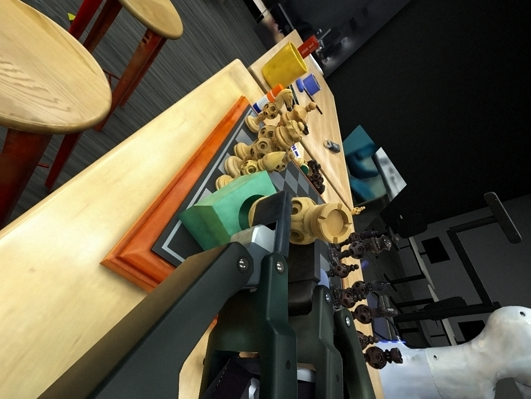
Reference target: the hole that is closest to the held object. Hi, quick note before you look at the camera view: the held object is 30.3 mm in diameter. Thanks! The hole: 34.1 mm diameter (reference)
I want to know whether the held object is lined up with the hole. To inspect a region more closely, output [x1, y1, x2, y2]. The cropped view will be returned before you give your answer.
[190, 100, 390, 300]
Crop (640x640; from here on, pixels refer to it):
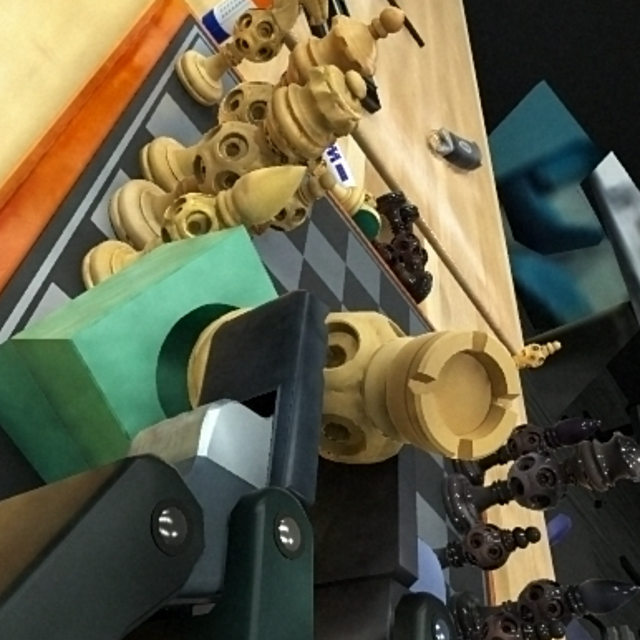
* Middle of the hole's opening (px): (219, 374)
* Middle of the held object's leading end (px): (248, 376)
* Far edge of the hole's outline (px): (276, 379)
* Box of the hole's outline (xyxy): [155, 303, 276, 446]
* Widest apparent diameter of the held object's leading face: 135 px
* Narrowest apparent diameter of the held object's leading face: 122 px
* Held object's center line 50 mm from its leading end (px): (369, 383)
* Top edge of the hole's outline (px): (224, 303)
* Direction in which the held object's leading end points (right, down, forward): [-0.38, 0.05, 0.92]
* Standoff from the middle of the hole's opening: 13.9 mm
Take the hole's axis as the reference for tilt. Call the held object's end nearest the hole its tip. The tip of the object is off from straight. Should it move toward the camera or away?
toward
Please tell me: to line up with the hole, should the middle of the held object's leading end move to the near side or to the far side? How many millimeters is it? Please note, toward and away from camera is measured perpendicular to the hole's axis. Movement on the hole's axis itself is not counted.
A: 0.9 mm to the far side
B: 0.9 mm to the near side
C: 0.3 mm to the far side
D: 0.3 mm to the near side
A
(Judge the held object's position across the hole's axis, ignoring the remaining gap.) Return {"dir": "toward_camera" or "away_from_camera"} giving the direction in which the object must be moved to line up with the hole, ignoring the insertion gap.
{"dir": "away_from_camera"}
